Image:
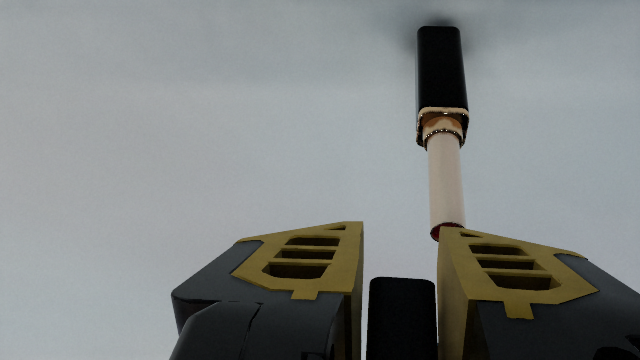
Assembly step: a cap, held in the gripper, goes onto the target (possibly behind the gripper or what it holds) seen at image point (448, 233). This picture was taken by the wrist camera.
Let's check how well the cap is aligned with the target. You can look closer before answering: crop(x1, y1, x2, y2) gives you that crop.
crop(290, 160, 490, 360)
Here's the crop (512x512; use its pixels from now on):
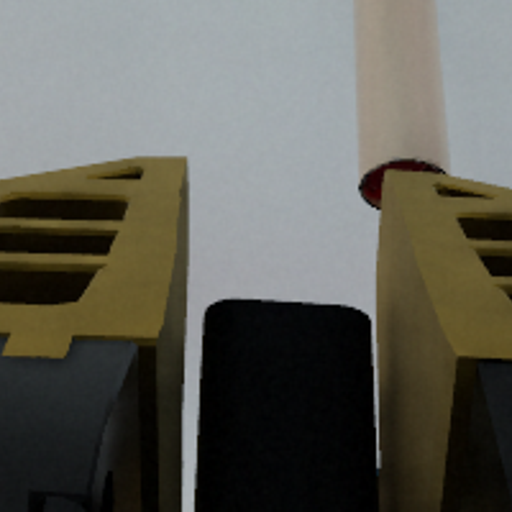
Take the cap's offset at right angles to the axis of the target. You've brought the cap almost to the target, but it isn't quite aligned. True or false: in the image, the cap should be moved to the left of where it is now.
False
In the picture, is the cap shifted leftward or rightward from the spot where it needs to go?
It's shifted leftward.
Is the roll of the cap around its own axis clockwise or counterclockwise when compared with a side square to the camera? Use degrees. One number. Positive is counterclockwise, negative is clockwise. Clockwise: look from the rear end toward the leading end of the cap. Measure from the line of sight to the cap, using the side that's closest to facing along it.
-4
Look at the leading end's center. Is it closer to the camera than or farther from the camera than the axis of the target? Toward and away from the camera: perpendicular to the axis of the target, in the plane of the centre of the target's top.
Closer
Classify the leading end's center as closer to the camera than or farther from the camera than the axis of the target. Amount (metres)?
0.0026 m closer
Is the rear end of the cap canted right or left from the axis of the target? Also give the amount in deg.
0 deg
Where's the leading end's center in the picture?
(283, 346)
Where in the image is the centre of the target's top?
(405, 188)
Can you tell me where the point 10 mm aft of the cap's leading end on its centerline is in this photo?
(283, 447)
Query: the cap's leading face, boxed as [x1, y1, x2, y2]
[199, 296, 375, 394]
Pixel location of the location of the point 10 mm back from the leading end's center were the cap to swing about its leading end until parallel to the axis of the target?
(283, 447)
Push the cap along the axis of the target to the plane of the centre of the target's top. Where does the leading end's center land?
(285, 173)
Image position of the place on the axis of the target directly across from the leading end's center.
(415, 363)
